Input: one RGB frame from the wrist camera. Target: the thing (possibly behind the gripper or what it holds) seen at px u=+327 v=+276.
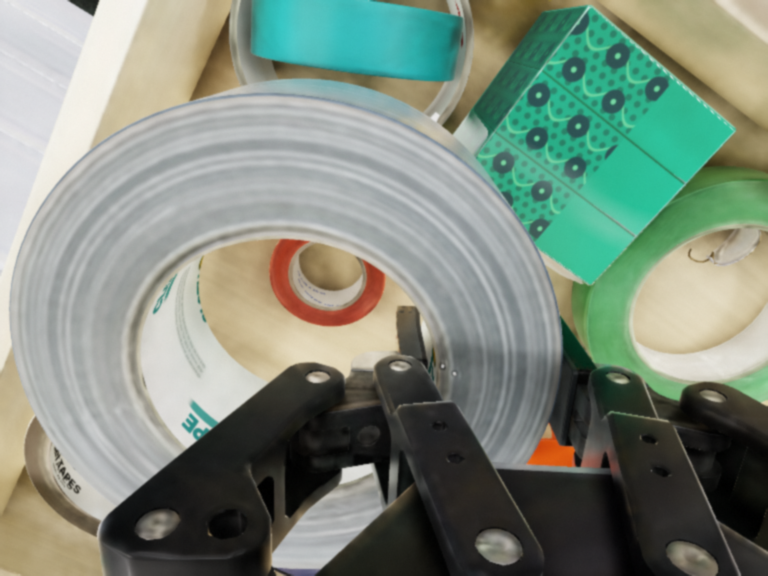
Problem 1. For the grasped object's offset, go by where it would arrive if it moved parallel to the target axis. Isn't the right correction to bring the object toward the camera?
No
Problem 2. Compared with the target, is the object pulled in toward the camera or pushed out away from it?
Pulled in
